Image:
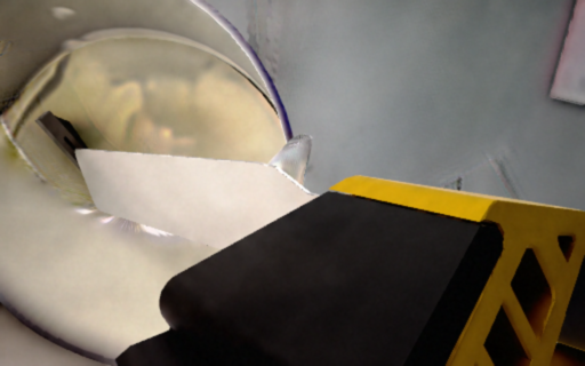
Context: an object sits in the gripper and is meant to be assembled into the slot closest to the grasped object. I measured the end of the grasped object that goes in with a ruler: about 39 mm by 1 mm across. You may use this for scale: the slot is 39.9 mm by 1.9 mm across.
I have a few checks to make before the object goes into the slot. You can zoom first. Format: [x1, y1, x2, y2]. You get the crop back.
[20, 100, 190, 270]
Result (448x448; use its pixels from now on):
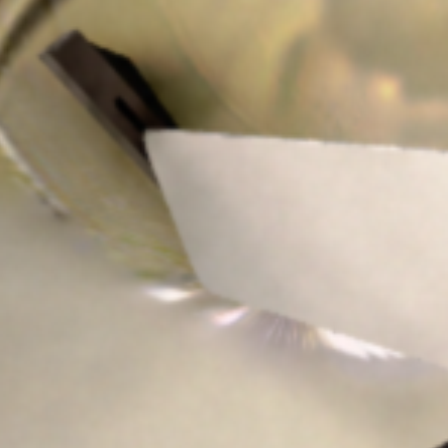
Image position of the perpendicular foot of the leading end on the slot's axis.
(181, 167)
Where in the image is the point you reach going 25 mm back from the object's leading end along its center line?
(206, 216)
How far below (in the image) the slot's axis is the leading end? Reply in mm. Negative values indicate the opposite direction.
+9.4
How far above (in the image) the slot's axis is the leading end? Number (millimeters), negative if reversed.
-9.4
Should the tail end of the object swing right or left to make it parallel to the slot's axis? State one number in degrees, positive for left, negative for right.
+4
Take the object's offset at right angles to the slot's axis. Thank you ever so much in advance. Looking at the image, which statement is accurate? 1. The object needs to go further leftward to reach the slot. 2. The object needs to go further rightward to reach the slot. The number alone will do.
2
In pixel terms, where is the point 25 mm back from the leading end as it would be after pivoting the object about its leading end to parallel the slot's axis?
(198, 213)
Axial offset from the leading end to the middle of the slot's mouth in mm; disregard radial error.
Hard to tell from nearly end-on: roughly 0 to 39 mm. A side view would help.
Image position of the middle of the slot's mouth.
(177, 166)
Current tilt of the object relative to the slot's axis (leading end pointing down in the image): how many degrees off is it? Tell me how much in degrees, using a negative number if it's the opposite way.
-2
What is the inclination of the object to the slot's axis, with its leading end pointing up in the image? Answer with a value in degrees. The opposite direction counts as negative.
+2
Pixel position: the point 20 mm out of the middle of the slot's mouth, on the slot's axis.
(198, 168)
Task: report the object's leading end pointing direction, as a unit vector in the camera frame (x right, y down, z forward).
[-0.55, -0.07, 0.83]
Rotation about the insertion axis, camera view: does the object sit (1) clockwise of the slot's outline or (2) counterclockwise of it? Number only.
1
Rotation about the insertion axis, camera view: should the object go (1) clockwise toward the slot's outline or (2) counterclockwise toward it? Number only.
2
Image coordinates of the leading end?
(171, 209)
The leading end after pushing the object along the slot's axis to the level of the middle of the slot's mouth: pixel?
(167, 208)
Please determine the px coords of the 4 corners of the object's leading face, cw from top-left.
(142, 141), (146, 140), (200, 275), (195, 277)
